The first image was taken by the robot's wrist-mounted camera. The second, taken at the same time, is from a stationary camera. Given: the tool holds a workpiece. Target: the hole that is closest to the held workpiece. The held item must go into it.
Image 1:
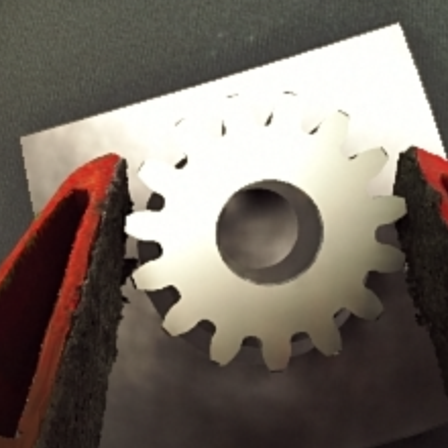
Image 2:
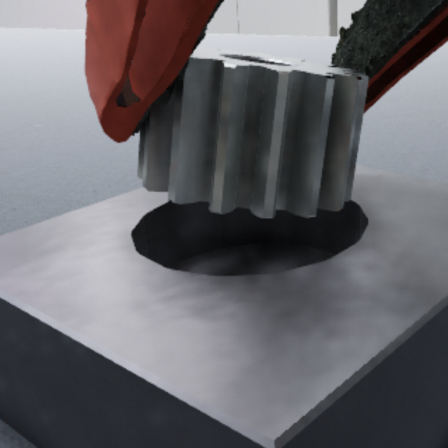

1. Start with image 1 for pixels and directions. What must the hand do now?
Swing the workpiece's back end 11° left, pivoting on its leading end. Move the workpiece 2.0 mm left and 4.5 mm down in the image. Then push it straight in.
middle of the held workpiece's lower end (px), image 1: (257, 228)
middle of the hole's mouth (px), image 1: (251, 250)
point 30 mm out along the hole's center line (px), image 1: (225, 260)
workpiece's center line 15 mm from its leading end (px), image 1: (264, 230)
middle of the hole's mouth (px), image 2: (251, 222)
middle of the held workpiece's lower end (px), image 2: (246, 186)
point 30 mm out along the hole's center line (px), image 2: (240, 70)
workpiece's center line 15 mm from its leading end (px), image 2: (254, 112)
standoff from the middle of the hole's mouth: 5.9 mm
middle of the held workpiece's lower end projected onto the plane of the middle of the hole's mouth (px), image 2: (248, 213)
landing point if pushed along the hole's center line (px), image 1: (261, 227)
